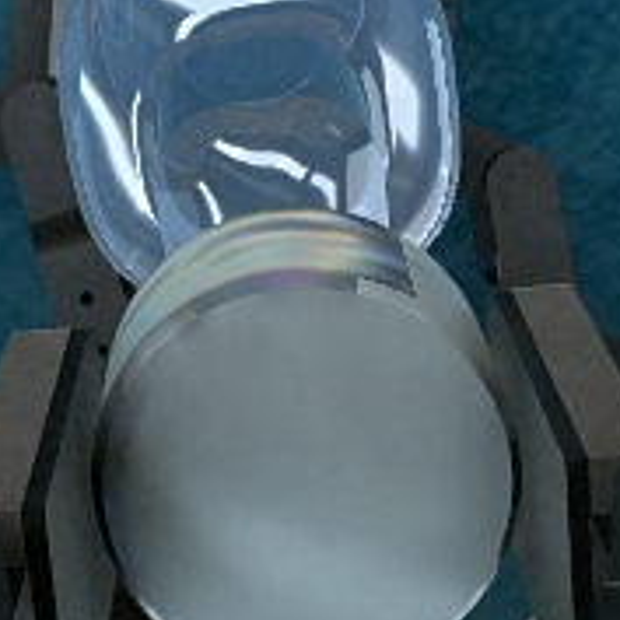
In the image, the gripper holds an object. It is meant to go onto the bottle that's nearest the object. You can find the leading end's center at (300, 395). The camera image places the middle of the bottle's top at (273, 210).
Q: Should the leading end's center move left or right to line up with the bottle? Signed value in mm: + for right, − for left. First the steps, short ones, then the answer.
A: Leading end at (300, 395), bottle at (273, 210)
Gap along the axis ≈ 44.4 mm
Pushed straight on, it lands at (274, 195)
Its miss has a component of 2.8 px right
Scale that way ≈ 9.1 px/mm
Offset = 2.8 / 9.1 = 0.3 mm
Answer: -0.3
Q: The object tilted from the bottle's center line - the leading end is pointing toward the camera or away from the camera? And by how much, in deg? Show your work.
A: Leading end at (300, 395)
10 mm back along its center line: (305, 444)
If it were straight, that would be at (308, 456)
The difference has a component of 12.3 px toward the camera
At about 10.69 px/mm, that's 12.3 / 10.69 = 1.2 mm
Its rear end leans asin(1.2 / 10) = 7° that way, so its leading end points away from the camera
Answer: away, 7°
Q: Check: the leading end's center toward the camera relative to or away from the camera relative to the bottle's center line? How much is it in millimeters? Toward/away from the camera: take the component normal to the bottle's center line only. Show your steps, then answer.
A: Leading end at (300, 395), bottle at (273, 210)
Gap along the axis ≈ 44.4 mm
Pushed straight on, it lands at (274, 195)
Its miss has a component of 14.5 px toward the camera
Scale that way ≈ 8.36 px/mm
Offset = 14.5 / 8.36 = 1.7 mm
Answer: toward, 1.7 mm
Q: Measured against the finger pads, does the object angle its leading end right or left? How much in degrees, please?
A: left, 1°
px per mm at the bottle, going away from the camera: 8.3
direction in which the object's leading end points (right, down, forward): [-0.04, -0.22, 0.97]
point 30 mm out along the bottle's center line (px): (289, 336)
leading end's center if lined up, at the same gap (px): (299, 413)
